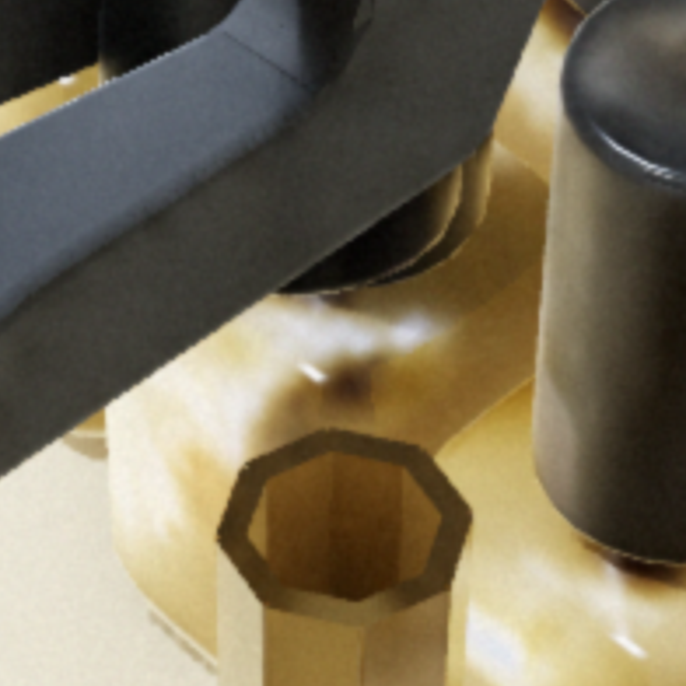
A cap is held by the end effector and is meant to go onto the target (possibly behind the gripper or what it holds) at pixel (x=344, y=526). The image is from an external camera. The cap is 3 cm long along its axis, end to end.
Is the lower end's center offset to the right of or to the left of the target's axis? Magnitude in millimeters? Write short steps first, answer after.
Lower end at (278, 193), target at (344, 526)
Gap along the axis ≈ 16.3 mm
Pushed straight on, it lands at (278, 435)
Its miss has a component of 67.0 px to the left
Scale that way ≈ 21.62 px/mm
Offset = 67.0 / 21.62 = 3.1 mm
Answer: Left, 3.1 mm
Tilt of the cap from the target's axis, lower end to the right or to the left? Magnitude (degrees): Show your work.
Lower end at (278, 193)
10 mm back along its center line: (288, 2)
If it were straight, that would be at (278, 26)
The difference has a component of 8.8 px to the right
At about 23.97 px/mm, that's 8.8 / 23.97 = 0.4 mm
Its tail end leans asin(0.4 / 10) = 2° that way, so its lower end points to the left
Answer: Left, 2°
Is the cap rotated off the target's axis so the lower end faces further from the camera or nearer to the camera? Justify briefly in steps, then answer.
Lower end at (278, 193)
10 mm back along its center line: (288, 2)
If it were straight, that would be at (278, 26)
The difference has a component of 26.2 px further from the camera
At about 16.8 px/mm, that's 26.2 / 16.8 = 1.6 mm
Its tail end leans asin(1.6 / 10) = 9° that way, so its lower end points nearer to the camera
Answer: Nearer
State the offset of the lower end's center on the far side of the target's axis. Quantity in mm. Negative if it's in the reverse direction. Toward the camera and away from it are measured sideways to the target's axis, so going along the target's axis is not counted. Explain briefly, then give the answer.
Lower end at (278, 193), target at (344, 526)
Gap along the axis ≈ 16.3 mm
Pushed straight on, it lands at (278, 435)
Its miss has a component of 90.5 px further from the camera
Scale that way ≈ 16.61 px/mm
Offset = 90.5 / 16.61 = 5.4 mm
Answer: 5.4
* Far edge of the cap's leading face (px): (280, 86)
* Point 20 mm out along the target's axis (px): (351, 226)
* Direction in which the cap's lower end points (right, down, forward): [0.00, 0.72, 0.70]
